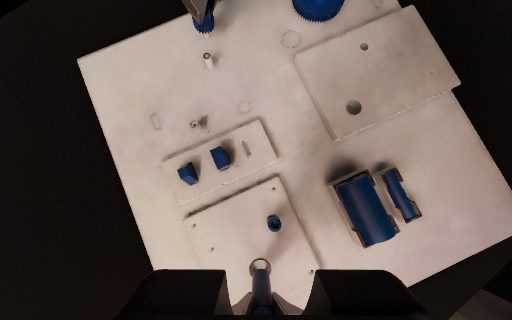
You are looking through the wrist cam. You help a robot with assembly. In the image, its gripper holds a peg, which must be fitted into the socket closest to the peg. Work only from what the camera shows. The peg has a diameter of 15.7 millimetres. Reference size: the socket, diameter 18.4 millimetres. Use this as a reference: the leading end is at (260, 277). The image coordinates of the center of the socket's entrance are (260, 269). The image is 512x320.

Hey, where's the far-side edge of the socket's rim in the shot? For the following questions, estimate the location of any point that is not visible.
(260, 279)
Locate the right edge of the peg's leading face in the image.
(269, 277)
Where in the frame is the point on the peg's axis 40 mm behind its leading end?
(262, 308)
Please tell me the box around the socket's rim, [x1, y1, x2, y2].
[251, 259, 269, 279]
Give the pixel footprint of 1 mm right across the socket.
1.0
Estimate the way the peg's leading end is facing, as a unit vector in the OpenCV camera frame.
[0.01, 0.11, 0.99]
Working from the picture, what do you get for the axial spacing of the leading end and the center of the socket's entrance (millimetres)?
18.8 mm
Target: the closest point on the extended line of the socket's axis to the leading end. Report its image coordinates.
(260, 279)
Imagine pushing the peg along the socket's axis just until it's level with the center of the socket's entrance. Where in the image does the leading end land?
(260, 267)
